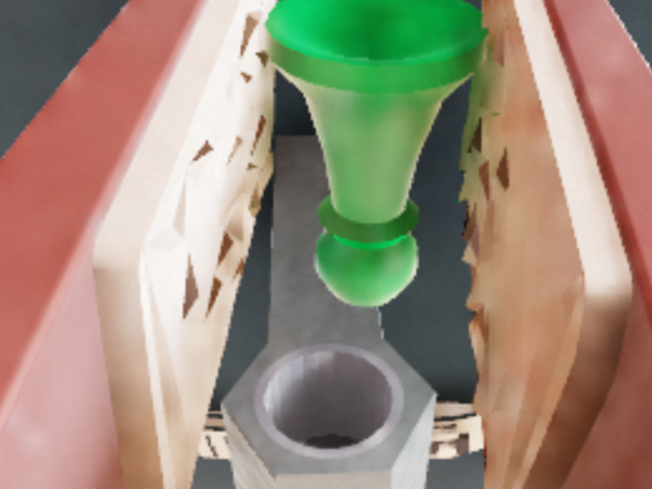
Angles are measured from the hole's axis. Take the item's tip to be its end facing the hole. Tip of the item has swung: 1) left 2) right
1
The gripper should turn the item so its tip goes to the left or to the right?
So the tip goes to the right.
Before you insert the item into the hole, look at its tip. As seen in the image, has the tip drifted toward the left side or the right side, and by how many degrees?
The left side, 2 degrees
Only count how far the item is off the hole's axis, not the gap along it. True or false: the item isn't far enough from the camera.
False
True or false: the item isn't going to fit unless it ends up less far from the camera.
True
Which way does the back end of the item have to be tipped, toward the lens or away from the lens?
Toward the lens
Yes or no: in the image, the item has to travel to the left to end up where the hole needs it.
Yes
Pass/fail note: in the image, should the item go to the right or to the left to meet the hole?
To the left
